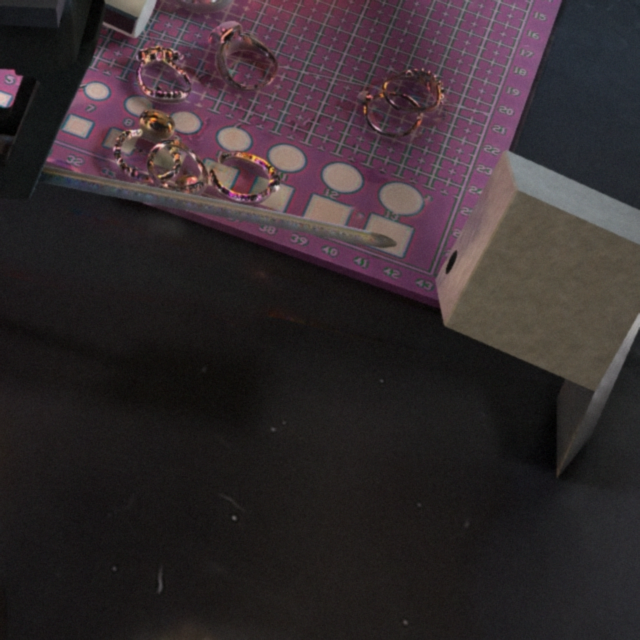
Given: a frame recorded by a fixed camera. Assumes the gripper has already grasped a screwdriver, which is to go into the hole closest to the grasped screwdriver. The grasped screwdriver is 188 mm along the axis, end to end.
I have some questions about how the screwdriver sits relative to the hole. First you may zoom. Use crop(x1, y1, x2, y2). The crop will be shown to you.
crop(240, 130, 480, 370)
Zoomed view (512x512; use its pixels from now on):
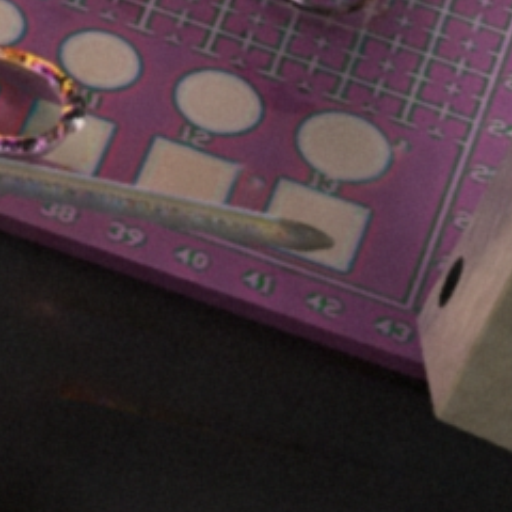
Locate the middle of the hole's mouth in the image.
[451, 281]
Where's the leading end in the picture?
[334, 244]
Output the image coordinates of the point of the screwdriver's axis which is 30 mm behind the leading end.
[109, 194]
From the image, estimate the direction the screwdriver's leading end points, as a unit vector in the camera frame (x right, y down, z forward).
[0.97, 0.22, -0.07]
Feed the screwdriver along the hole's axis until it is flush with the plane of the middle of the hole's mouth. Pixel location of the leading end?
[446, 293]
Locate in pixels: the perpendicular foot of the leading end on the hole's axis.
[339, 232]
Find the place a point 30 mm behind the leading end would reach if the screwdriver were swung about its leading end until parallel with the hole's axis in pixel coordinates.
[125, 151]
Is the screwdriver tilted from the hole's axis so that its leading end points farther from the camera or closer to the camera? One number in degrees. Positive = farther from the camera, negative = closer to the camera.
-15
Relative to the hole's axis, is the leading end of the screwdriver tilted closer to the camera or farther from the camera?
Closer
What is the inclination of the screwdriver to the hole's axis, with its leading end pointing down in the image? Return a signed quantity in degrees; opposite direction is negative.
-11
